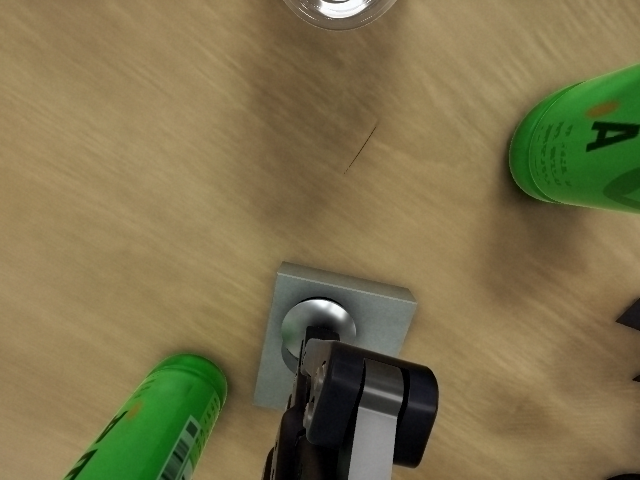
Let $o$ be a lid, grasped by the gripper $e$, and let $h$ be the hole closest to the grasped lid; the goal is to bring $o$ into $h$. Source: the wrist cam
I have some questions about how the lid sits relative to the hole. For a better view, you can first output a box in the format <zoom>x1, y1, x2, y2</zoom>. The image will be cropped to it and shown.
<zoom>220, 230, 460, 470</zoom>
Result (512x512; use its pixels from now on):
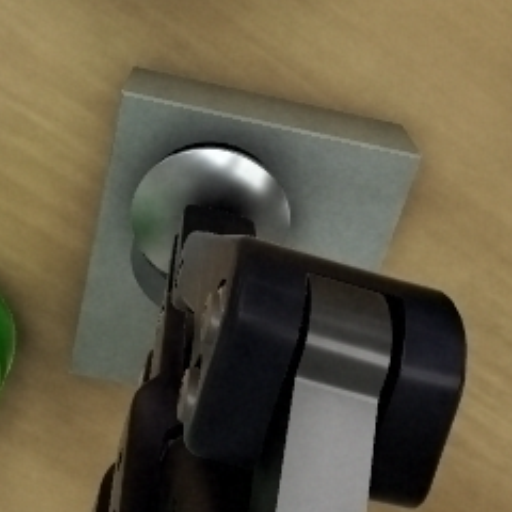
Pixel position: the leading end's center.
(210, 203)
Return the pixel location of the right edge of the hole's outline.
(286, 265)
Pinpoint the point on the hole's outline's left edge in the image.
(130, 255)
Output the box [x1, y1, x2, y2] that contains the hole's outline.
[130, 192, 286, 323]
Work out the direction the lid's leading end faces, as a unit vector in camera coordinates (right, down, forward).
[0.02, -0.27, 0.96]
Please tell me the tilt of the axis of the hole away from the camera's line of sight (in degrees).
41
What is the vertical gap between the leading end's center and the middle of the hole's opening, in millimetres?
1
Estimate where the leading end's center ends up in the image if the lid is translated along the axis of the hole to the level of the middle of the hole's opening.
(211, 200)
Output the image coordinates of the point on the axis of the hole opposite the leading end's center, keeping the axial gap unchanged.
(208, 263)
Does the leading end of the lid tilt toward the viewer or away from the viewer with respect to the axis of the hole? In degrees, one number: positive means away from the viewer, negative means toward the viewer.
1
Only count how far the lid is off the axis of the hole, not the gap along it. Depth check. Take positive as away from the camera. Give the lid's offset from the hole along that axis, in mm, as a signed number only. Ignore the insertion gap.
-24
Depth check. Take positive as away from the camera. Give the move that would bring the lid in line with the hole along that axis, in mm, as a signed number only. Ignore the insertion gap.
+24
